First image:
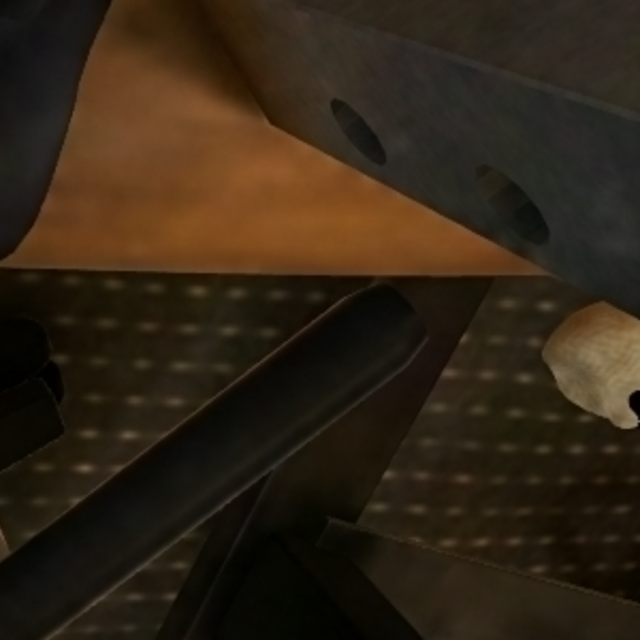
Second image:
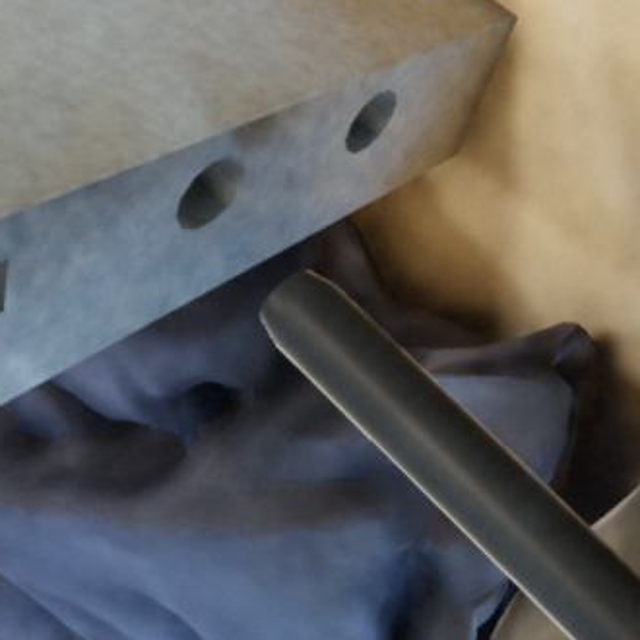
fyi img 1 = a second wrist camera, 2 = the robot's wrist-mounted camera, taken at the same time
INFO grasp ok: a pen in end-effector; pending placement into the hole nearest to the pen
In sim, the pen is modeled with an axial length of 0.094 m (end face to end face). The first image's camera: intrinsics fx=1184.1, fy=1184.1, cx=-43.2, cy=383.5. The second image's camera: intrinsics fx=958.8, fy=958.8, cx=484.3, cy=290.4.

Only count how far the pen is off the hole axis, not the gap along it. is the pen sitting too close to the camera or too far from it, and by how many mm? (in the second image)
too close to the camera, 2 mm
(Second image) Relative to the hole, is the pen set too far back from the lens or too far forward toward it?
Too far forward toward the lens, 2 mm.
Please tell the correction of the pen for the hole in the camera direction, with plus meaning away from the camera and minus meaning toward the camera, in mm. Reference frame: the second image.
+2 mm
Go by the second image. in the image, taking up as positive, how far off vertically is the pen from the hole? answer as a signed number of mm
-4 mm
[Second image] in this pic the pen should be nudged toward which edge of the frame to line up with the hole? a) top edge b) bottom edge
a
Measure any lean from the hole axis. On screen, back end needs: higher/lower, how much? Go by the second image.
Higher, 4°
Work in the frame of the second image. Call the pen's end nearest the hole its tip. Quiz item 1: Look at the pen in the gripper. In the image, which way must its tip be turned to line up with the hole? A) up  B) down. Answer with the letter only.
B
